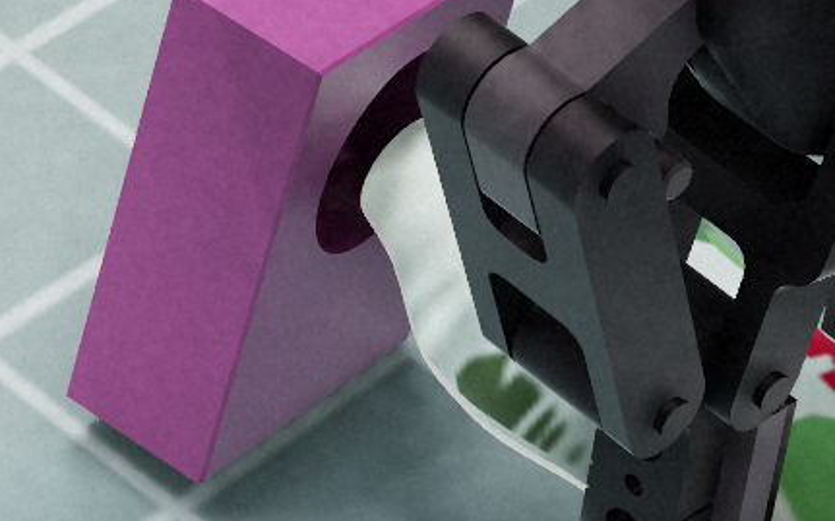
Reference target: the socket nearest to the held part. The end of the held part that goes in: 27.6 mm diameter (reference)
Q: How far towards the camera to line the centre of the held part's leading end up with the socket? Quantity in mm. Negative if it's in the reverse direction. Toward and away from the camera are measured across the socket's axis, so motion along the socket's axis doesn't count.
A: 2.9
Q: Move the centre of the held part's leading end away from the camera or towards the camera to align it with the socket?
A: Towards
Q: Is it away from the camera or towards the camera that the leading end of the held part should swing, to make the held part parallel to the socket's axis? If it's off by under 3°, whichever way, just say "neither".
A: Towards
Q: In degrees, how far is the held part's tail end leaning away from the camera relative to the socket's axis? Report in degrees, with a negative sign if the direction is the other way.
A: -8
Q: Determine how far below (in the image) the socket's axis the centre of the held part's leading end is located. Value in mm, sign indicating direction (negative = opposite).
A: 0.4
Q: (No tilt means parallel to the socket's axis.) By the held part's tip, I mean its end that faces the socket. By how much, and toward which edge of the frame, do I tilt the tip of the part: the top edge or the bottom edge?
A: 7° toward the bottom edge
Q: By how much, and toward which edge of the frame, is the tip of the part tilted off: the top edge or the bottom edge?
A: 7° toward the top edge
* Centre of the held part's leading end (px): [404, 164]
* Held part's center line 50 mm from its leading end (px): [673, 386]
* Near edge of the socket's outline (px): [352, 128]
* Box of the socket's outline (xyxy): [315, 46, 461, 253]
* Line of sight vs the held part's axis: 62°
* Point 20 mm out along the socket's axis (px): [512, 227]
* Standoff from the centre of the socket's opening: 1.7 mm
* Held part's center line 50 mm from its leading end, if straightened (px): [716, 358]
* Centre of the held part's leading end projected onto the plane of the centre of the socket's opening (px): [394, 157]
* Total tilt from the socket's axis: 10°
